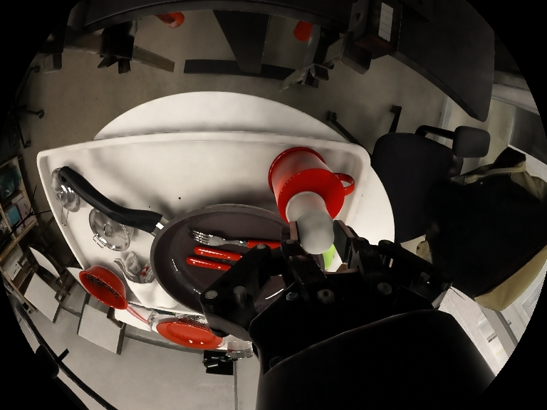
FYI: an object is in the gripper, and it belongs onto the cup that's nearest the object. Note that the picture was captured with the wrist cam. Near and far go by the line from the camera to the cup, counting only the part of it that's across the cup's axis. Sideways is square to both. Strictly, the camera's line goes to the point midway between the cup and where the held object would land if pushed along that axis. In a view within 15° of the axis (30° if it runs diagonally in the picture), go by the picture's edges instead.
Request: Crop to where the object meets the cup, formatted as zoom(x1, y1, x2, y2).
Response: zoom(210, 100, 370, 260)
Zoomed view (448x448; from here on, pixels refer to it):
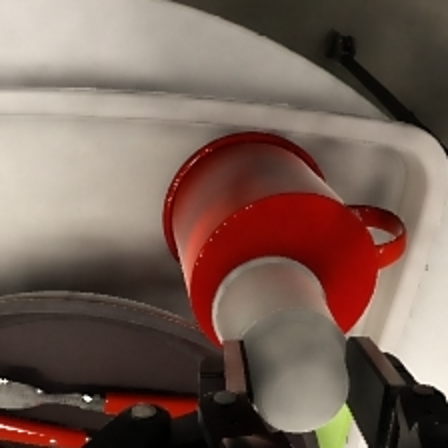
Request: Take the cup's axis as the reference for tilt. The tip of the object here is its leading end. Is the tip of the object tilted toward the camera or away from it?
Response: away
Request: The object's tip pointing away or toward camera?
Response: away
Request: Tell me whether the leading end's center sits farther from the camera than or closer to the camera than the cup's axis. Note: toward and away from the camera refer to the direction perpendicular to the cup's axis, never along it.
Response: Farther
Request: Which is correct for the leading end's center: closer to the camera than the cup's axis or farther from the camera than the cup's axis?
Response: Farther
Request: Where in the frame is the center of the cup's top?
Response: [288, 286]
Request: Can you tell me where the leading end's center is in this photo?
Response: [269, 311]
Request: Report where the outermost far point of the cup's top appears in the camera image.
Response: [319, 353]
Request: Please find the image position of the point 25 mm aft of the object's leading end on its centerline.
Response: [279, 335]
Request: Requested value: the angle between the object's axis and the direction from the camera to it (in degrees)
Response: 22
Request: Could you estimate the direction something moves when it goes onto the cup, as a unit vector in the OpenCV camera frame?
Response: [-0.09, -0.50, 0.86]
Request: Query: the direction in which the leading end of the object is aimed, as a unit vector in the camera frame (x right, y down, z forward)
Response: [0.01, -0.31, 0.95]
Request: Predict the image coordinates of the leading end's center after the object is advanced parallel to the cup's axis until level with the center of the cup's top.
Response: [265, 303]
